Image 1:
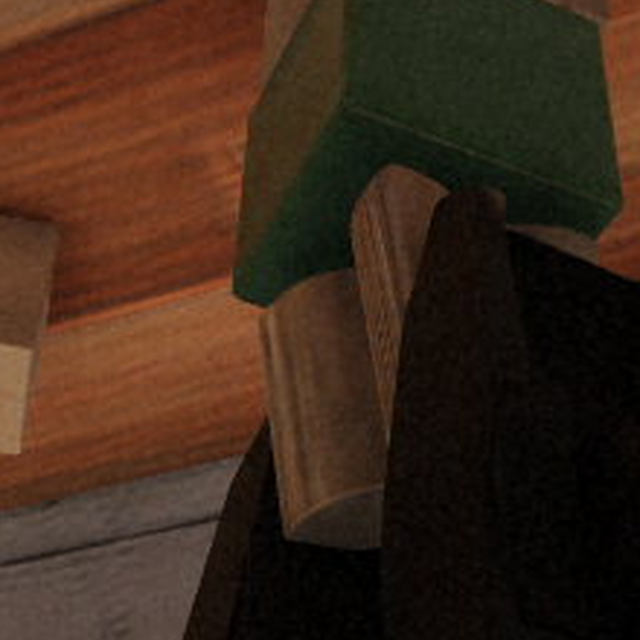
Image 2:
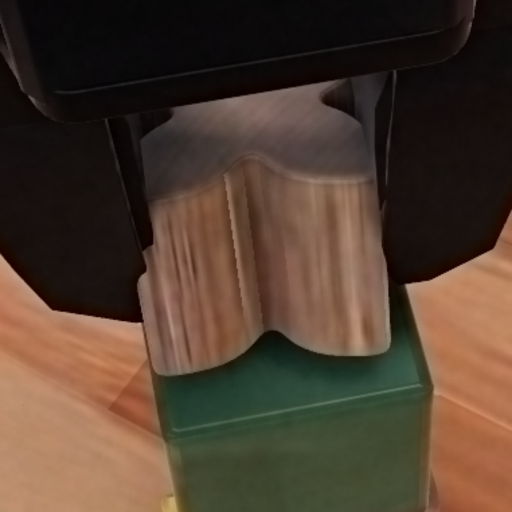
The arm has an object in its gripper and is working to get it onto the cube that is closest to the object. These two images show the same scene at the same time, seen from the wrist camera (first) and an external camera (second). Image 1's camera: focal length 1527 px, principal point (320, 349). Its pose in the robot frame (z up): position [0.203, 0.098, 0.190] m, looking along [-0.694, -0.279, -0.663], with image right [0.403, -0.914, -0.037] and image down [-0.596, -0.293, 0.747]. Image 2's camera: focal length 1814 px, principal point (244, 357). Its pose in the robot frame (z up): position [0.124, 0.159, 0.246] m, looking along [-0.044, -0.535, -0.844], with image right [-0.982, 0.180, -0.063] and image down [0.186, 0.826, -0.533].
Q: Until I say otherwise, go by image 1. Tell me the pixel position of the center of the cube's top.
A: (420, 256)
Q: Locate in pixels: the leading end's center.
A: (422, 279)
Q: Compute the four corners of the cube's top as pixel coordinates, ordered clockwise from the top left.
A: (344, 98), (632, 205), (483, 386), (225, 302)
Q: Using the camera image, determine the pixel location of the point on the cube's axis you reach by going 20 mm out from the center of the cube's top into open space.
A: (422, 418)
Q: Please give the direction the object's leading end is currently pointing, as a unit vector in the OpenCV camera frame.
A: [-0.12, -0.79, 0.61]
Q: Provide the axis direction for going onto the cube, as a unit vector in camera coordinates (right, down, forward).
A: [0.04, -0.75, 0.66]
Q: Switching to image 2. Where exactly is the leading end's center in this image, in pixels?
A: (267, 282)
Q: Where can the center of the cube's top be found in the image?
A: (273, 300)
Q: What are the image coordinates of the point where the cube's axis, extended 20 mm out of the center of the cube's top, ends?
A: (263, 186)
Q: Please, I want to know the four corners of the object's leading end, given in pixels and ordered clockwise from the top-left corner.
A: (150, 215), (373, 192), (396, 356), (153, 380)
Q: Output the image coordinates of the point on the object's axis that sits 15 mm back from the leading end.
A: (255, 177)
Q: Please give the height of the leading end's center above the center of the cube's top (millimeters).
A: 4 mm
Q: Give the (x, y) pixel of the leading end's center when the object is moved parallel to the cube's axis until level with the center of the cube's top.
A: (269, 302)
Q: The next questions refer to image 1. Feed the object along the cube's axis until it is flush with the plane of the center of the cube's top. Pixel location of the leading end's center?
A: (422, 252)
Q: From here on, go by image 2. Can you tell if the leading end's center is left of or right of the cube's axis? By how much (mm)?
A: 0 mm
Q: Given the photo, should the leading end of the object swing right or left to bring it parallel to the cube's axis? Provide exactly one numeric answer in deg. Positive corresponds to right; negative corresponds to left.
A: -1
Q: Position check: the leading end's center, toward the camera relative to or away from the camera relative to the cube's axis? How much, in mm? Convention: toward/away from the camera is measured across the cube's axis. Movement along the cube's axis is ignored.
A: 0 mm
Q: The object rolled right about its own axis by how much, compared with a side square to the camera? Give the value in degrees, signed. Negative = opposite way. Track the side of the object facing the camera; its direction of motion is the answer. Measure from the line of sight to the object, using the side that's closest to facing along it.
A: -2
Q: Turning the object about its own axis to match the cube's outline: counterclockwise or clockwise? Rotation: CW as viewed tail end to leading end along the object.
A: Counterclockwise
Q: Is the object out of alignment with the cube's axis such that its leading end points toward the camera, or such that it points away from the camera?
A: Toward
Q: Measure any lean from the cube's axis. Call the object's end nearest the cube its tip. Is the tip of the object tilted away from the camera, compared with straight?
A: No
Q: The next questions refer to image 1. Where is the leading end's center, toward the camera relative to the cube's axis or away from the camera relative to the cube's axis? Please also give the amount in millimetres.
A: 0 mm
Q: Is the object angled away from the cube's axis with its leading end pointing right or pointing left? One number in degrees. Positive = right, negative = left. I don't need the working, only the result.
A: -9
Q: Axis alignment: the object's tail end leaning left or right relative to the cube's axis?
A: Right
